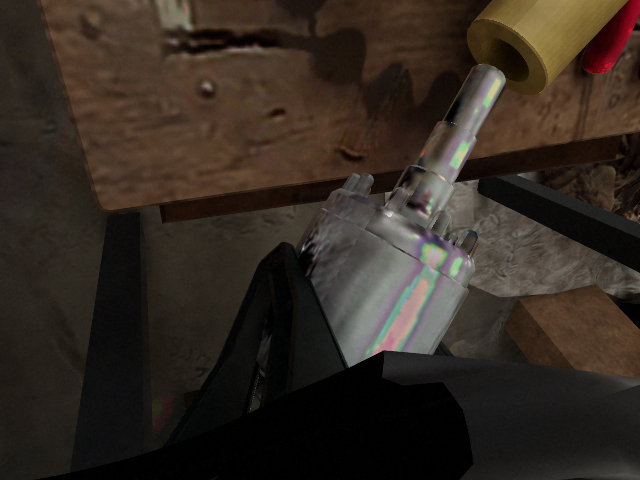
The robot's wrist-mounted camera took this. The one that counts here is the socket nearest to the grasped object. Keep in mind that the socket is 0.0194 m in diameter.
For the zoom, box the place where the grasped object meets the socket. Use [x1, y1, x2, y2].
[310, 0, 590, 280]
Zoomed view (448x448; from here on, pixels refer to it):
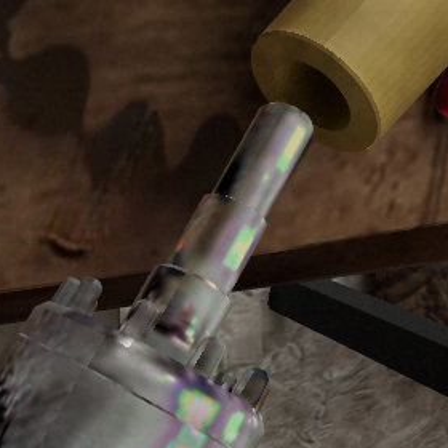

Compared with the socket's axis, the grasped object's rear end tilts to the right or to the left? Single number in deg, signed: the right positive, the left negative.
14

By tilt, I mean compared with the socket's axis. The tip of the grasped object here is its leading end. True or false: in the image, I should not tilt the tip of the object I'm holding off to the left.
True

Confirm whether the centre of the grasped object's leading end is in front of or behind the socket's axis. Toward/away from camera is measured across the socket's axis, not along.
In front

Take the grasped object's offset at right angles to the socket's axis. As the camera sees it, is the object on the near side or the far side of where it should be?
the near side

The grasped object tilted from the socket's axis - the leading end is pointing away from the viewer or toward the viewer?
Away

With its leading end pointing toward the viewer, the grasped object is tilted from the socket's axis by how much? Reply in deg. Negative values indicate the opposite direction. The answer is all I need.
-2

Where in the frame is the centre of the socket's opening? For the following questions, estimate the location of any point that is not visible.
x=311, y=96

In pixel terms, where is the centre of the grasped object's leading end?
x=288, y=116

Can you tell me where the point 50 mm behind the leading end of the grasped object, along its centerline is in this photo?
x=162, y=339

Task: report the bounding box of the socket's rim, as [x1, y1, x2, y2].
[273, 59, 350, 130]

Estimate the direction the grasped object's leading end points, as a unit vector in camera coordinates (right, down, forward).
[0.49, -0.87, -0.04]

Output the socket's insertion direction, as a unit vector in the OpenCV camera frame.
[0.68, -0.73, -0.08]

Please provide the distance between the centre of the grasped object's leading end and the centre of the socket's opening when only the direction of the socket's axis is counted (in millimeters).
10 mm

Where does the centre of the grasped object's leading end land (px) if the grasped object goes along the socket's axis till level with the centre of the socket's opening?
x=324, y=78
